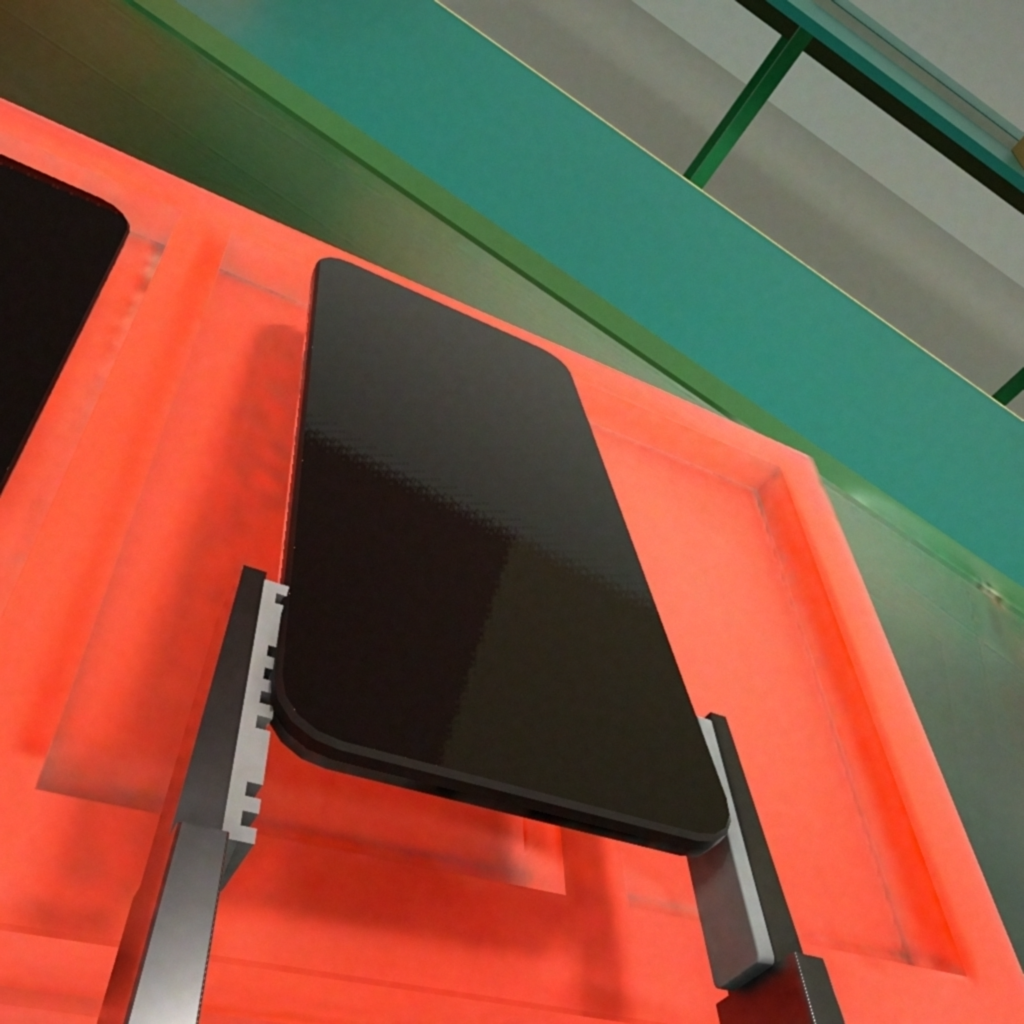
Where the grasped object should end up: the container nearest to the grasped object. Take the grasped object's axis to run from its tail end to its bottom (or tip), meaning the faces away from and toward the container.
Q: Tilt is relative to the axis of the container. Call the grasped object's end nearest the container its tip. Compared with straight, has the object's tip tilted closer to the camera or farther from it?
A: Closer to the camera.
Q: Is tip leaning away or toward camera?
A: toward
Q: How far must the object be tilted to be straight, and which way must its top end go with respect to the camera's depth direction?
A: 8 degrees, top end toward the camera
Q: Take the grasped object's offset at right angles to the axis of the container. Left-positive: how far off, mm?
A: -17.9 mm
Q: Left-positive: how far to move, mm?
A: 17.9 mm
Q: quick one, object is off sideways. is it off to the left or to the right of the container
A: to the right
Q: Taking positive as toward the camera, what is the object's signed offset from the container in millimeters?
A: +4.7 mm
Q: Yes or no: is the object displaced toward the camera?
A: Yes
